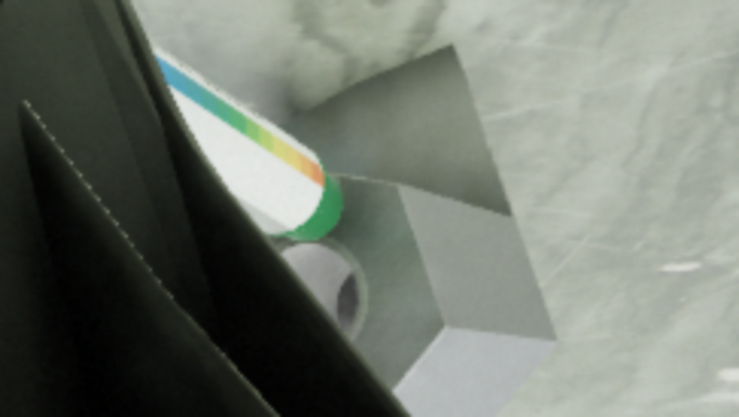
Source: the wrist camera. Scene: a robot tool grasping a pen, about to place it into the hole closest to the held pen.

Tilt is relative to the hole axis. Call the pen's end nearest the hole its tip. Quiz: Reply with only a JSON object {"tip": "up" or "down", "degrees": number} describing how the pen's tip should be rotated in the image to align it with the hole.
{"tip": "up", "degrees": 10.4}

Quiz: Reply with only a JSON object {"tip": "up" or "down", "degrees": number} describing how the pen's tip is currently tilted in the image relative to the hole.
{"tip": "down", "degrees": 10.4}

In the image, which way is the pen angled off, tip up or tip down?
Tip down

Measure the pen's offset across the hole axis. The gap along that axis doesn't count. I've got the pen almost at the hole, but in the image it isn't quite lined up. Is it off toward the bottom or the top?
top

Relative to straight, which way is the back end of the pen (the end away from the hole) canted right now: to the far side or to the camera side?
Far side

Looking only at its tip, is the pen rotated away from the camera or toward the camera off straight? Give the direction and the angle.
Toward the camera, 4.3°
